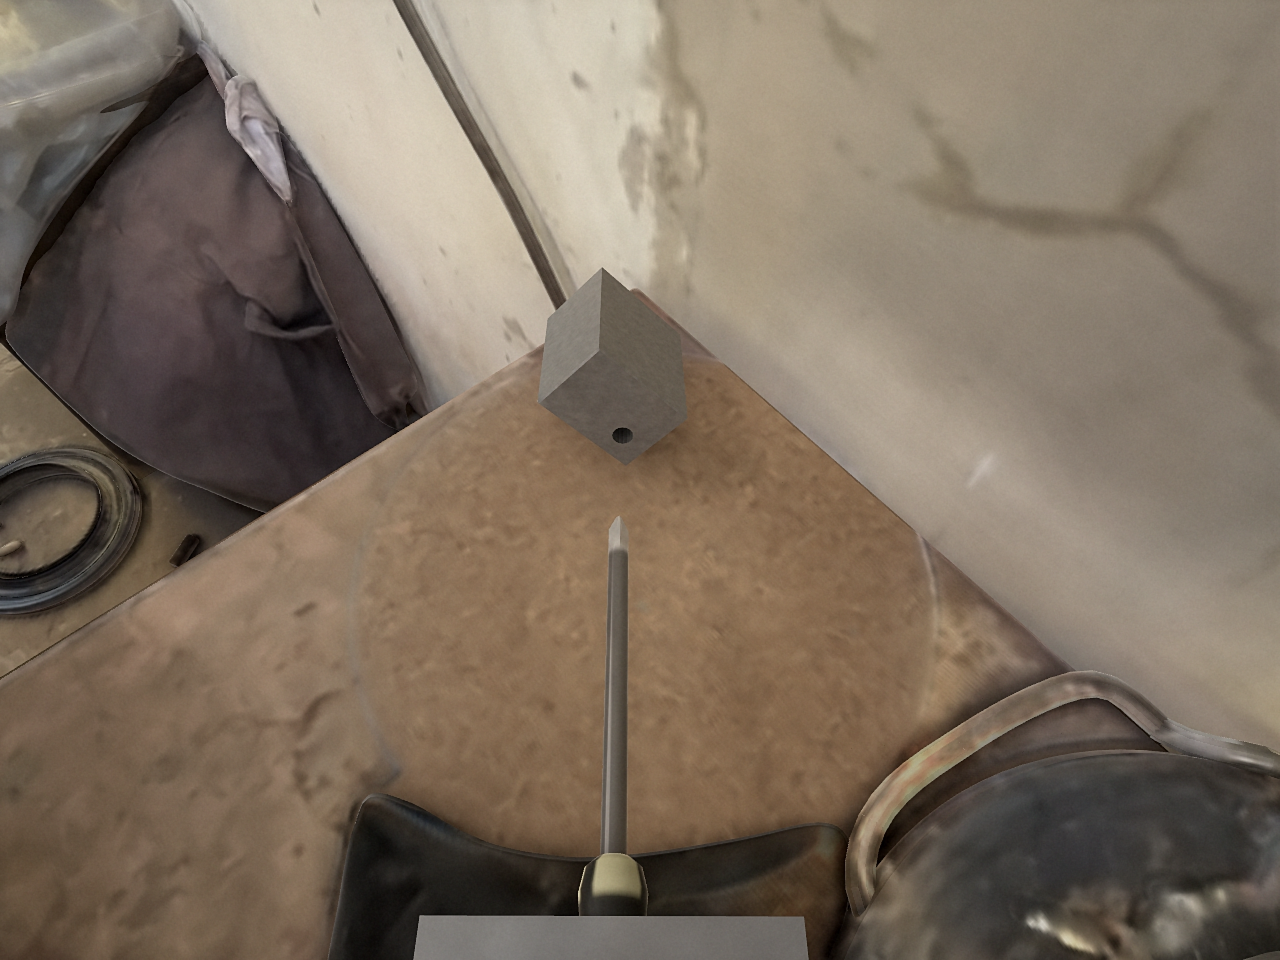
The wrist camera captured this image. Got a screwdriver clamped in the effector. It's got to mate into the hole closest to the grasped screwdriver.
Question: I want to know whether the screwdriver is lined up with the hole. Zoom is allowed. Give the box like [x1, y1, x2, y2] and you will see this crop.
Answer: [450, 390, 690, 630]
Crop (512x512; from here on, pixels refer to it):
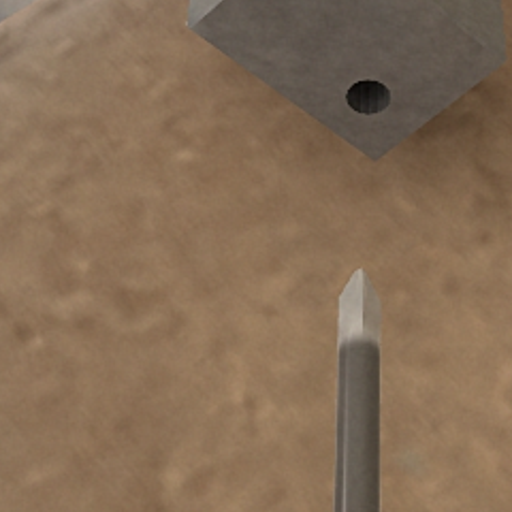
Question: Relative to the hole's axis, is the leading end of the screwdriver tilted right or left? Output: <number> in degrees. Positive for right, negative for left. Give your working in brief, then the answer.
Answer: Leading end at [360, 270]
30 mm back along its center line: [357, 460]
If it were straight, that would be at [359, 455]
The difference has a component of 2.2 px left
At about 8.56 px/mm, that's 2.2 / 8.56 = 0.3 mm
Its tail end leans asin(0.3 / 30) = 1° that way, so its leading end points right
Answer: +1
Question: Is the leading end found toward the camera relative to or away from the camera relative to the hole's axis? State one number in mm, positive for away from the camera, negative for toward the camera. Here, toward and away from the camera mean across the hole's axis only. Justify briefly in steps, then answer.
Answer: Leading end at [360, 270], hole at [368, 97]
Gap along the axis ≈ 36.8 mm
Pushed straight in, it lands at [361, 87]
Its miss has a component of 9.4 px toward the camera
Scale that way ≈ 5.3 px/mm
Offset = 9.4 / 5.3 = 1.8 mm
Answer: -1.8
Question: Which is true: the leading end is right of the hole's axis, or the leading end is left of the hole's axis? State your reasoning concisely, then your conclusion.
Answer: Leading end at [360, 270], hole at [368, 97]
Gap along the axis ≈ 36.8 mm
Pushed straight in, it lands at [361, 87]
Its miss has a component of 7.1 px left
Scale that way ≈ 6.91 px/mm
Offset = 7.1 / 6.91 = 1.0 mm
Answer: Left
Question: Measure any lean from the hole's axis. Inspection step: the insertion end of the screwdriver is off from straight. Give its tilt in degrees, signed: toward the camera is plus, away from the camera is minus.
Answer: 2°
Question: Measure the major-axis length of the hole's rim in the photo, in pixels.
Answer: 45 px
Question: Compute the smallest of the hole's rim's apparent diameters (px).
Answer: 34 px
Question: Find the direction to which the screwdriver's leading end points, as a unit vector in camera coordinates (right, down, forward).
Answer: [-0.01, -0.71, 0.71]
